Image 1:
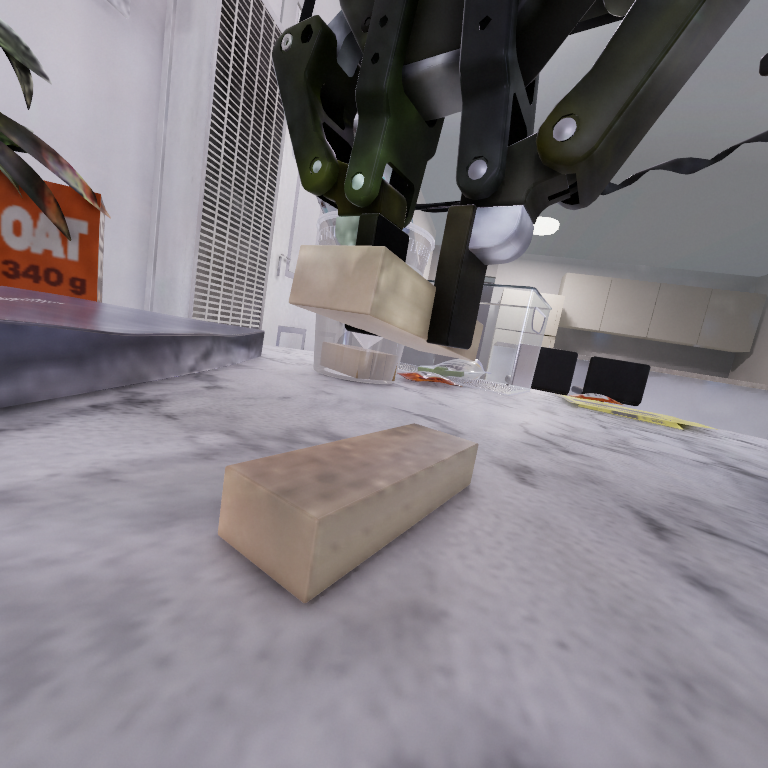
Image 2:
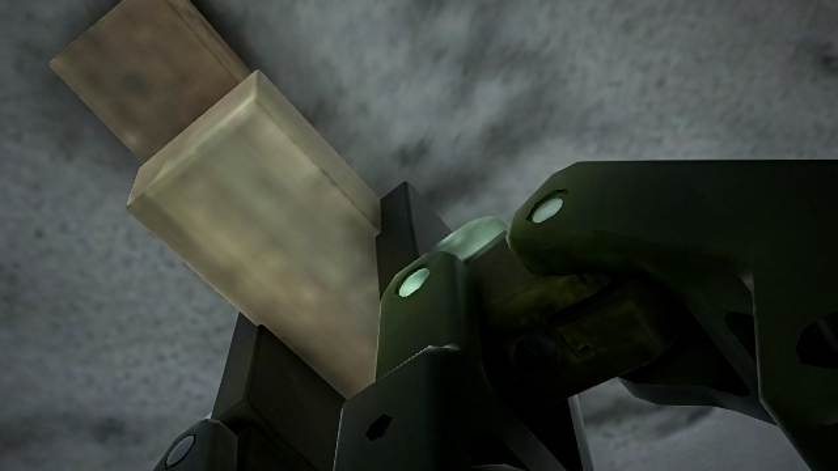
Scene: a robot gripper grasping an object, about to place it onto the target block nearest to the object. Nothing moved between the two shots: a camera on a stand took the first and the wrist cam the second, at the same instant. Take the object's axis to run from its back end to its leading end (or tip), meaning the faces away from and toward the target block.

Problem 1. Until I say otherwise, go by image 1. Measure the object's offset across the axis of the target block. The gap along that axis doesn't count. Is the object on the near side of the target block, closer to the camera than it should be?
No

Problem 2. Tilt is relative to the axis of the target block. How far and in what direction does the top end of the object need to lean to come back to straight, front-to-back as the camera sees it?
5° toward the camera

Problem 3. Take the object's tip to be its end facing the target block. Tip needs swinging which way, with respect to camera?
Away from the camera.

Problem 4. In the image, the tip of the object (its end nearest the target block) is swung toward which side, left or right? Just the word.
left

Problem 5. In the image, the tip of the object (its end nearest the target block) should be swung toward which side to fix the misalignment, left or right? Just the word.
right

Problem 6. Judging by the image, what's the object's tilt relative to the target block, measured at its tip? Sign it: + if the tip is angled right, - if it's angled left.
-3°
